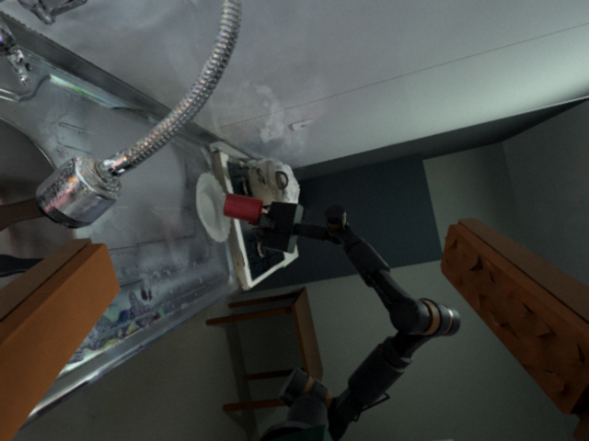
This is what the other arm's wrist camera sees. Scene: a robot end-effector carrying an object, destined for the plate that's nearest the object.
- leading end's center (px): [226, 204]
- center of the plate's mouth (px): [215, 207]
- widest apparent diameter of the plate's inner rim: 66 px
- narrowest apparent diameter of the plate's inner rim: 27 px
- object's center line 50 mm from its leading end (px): [242, 207]
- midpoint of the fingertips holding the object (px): [249, 221]
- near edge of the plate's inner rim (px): [200, 211]
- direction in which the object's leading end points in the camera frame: [-0.98, -0.20, 0.01]
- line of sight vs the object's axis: 77°
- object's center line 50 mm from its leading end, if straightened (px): [241, 201]
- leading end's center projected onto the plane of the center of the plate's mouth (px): [216, 206]
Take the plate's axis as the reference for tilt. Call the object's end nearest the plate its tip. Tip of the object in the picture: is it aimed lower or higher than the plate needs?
higher
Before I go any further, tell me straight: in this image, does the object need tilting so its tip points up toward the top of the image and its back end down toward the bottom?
No
